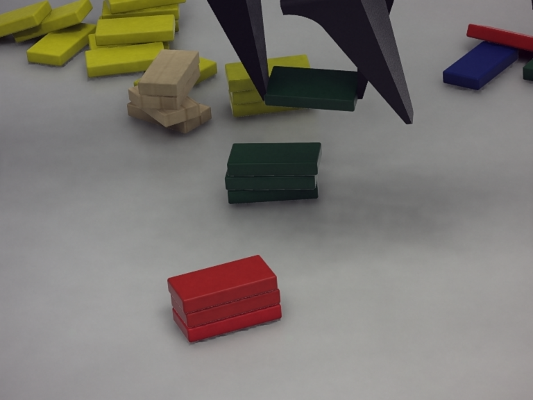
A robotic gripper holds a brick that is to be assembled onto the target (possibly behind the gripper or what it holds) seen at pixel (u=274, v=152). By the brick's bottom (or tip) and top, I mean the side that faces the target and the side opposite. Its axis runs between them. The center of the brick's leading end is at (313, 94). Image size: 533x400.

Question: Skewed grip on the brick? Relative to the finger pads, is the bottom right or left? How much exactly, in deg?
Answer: 0°

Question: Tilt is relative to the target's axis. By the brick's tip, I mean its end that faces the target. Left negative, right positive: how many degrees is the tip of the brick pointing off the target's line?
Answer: 2°

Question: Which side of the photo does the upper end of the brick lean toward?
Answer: The left.

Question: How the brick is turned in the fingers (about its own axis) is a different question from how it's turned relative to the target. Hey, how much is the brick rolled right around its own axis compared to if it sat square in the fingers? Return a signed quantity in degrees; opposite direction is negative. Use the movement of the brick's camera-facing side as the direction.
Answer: -7

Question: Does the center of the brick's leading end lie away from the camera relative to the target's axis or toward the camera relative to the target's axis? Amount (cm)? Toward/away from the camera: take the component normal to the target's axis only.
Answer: Away, 0.4 cm

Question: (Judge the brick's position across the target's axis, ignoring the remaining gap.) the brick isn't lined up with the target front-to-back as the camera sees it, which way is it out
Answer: back, away from the camera

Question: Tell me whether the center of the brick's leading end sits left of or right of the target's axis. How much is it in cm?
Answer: Right, 2.0 cm

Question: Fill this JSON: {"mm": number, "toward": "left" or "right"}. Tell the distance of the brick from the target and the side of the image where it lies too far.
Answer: {"mm": 20, "toward": "right"}

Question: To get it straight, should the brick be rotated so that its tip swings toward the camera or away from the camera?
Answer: Toward the camera

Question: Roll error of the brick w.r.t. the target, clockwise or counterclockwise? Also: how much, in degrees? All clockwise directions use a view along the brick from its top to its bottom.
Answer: Clockwise, 7°

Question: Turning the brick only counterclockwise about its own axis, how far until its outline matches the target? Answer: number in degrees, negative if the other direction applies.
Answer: 7
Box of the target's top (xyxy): [225, 141, 321, 163]
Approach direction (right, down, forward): [0.07, 0.88, 0.47]
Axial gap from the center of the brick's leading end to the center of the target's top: 2.6 cm
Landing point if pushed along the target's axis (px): (317, 144)
